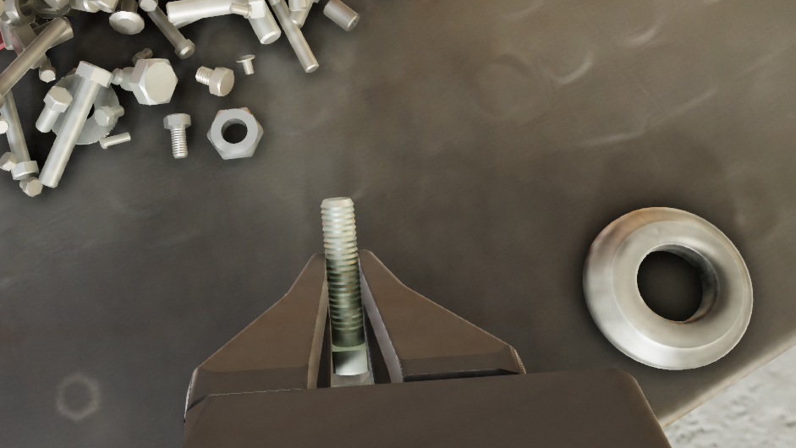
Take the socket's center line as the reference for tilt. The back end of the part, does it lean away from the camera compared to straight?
Yes

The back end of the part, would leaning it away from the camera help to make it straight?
No

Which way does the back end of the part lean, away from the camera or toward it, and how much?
Away from the camera, 8 degrees.

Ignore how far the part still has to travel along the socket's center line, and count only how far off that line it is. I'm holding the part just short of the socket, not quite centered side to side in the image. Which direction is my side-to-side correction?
Leftward.

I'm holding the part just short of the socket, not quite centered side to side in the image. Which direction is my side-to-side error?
Rightward.

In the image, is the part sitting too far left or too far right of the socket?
Right

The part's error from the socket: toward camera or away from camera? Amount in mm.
Toward camera, 4 mm.

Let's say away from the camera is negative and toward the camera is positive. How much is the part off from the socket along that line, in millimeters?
+4 mm
